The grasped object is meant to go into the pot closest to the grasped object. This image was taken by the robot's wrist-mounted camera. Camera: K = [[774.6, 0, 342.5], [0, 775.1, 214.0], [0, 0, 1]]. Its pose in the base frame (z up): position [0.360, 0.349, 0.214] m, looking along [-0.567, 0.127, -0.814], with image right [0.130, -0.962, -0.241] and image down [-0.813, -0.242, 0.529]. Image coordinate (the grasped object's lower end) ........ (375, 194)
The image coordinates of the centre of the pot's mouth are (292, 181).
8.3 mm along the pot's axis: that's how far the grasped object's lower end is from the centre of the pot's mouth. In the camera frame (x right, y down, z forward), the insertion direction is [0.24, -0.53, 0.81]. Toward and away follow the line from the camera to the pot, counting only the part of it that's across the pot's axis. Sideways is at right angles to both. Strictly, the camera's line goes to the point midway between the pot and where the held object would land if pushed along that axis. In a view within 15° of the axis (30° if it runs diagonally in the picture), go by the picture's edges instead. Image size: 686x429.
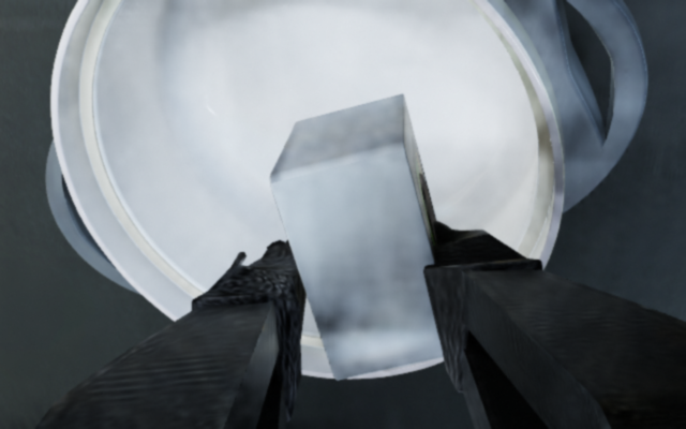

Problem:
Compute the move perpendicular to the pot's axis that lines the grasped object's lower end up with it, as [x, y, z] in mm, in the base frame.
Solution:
[-7.3, 19.8, 0.0]

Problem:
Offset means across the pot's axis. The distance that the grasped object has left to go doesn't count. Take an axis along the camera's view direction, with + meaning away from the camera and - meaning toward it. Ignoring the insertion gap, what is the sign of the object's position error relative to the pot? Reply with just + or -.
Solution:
-

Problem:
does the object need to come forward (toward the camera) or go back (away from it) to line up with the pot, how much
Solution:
back, 12.4 mm

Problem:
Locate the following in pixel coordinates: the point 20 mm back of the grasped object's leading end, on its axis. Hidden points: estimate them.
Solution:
(371, 232)

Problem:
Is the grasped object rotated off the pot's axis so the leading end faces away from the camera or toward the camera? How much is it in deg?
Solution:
away, 14 degrees

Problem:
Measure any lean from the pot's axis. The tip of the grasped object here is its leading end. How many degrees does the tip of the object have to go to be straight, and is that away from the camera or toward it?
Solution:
14°, toward the camera

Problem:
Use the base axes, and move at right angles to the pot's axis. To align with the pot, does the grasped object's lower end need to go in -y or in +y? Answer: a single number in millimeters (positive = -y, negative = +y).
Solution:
-19.8

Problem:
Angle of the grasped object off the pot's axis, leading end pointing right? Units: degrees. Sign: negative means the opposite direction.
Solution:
-4

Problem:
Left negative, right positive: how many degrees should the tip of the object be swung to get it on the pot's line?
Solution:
4°

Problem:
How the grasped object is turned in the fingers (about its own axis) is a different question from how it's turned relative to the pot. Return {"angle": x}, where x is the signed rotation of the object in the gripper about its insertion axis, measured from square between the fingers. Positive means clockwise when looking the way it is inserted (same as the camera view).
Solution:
{"angle": -12}

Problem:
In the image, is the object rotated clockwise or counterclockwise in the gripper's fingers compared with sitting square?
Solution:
counterclockwise

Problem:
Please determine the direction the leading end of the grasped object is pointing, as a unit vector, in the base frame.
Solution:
[-0.22, 0.14, -0.97]

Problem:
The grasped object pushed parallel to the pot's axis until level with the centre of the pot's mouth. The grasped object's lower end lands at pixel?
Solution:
(383, 175)

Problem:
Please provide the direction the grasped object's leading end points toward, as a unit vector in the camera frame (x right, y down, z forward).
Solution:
[0.07, -0.37, 0.93]

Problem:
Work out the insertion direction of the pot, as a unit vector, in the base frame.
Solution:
[0.00, 0.00, -1.00]

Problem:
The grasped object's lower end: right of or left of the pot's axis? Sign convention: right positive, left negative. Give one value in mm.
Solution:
17.1

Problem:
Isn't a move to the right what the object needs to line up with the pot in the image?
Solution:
No

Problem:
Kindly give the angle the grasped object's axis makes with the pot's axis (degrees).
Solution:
15 degrees
